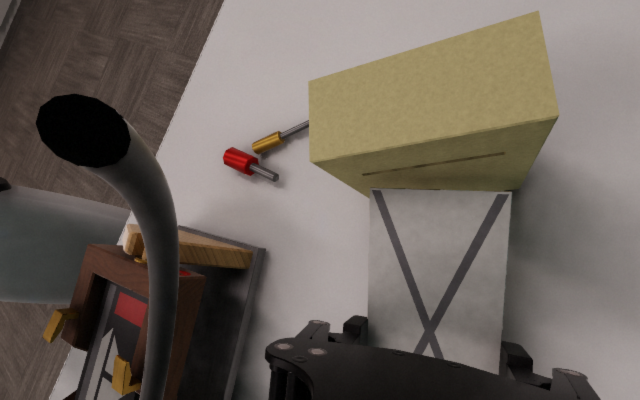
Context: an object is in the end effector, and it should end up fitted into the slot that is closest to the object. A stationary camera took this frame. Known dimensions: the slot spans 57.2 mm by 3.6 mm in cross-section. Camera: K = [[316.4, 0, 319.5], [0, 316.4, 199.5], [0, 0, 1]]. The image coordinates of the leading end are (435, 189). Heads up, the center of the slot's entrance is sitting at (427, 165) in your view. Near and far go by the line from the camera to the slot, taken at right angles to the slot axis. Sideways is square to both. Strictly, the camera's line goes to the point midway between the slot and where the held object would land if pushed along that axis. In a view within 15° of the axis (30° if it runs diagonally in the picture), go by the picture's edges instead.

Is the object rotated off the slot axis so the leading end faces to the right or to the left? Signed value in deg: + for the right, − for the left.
8
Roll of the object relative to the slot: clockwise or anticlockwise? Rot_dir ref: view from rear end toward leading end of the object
clockwise
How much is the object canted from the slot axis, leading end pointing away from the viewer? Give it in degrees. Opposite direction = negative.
-18
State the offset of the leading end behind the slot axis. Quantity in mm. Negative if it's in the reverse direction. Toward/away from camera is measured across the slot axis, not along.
4
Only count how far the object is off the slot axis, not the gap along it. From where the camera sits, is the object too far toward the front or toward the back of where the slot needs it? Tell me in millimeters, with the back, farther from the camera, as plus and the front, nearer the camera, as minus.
+4 mm
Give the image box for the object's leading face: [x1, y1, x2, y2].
[369, 187, 512, 191]
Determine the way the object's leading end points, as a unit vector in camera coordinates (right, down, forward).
[0.00, -0.99, -0.12]
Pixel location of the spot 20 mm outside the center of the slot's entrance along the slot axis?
(432, 212)
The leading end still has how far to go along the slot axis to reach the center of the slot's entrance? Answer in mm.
10 mm
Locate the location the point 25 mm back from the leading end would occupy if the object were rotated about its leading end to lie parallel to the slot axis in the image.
(441, 249)
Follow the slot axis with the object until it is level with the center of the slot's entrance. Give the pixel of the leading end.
(433, 167)
